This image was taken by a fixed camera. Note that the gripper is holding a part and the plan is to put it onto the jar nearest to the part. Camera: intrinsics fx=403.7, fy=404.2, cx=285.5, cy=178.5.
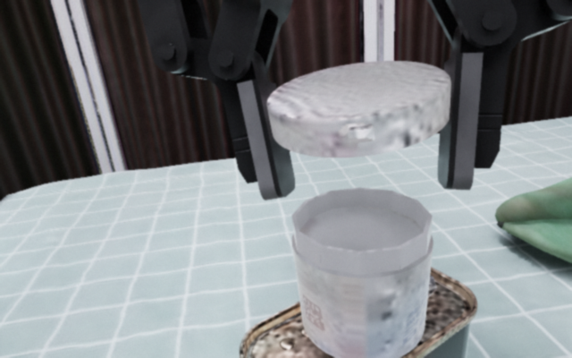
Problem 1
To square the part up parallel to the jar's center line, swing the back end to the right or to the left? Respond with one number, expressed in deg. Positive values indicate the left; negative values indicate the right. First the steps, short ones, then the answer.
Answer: Lower end at (357, 118)
10 mm back along its center line: (354, 88)
If it were straight, that would be at (356, 86)
The difference has a component of 2.3 px to the left
At about 3.32 px/mm, that's 2.3 / 3.32 = 0.7 mm
Its back end leans asin(0.7 / 10) = 4° that way, so its lower end points to the right
Final answer: -4

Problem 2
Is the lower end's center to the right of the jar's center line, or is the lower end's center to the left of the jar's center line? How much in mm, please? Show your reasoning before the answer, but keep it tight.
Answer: Lower end at (357, 118), jar at (359, 215)
Gap along the axis ≈ 35.7 mm
Pushed straight on, it lands at (359, 218)
Its miss has a component of 0.5 px to the left
Scale that way ≈ 2.88 px/mm
Offset = 0.5 / 2.88 = 0.2 mm
Final answer: Left, 0.2 mm

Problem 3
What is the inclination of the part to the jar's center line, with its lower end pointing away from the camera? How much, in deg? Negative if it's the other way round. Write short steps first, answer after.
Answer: Lower end at (357, 118)
10 mm back along its center line: (354, 88)
If it were straight, that would be at (356, 86)
The difference has a component of 0.7 px nearer to the camera
At about 0.59 px/mm, that's 0.7 / 0.59 = 1.2 mm
Its back end leans asin(1.2 / 10) = 7° that way, so its lower end points further from the camera
Final answer: 7

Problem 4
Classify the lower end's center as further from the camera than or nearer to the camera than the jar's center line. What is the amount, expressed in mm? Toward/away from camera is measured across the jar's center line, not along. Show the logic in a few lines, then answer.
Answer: Lower end at (357, 118), jar at (359, 215)
Gap along the axis ≈ 35.7 mm
Pushed straight on, it lands at (359, 218)
Its miss has a component of 3.3 px nearer to the camera
Scale that way ≈ 1.34 px/mm
Offset = 3.3 / 1.34 = 2.5 mm
Final answer: Nearer, 2.5 mm

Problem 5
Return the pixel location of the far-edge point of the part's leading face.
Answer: (356, 92)

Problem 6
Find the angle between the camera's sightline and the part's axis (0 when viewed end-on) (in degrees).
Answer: 69 degrees

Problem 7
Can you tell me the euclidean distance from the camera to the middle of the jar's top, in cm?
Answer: 14.6 cm

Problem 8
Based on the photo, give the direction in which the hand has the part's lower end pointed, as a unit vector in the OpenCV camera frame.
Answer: [0.17, 0.87, 0.47]

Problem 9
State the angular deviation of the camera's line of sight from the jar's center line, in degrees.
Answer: 62 degrees

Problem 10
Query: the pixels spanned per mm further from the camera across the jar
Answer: 1.3

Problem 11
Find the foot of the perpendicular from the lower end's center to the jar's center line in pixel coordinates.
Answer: (357, 116)
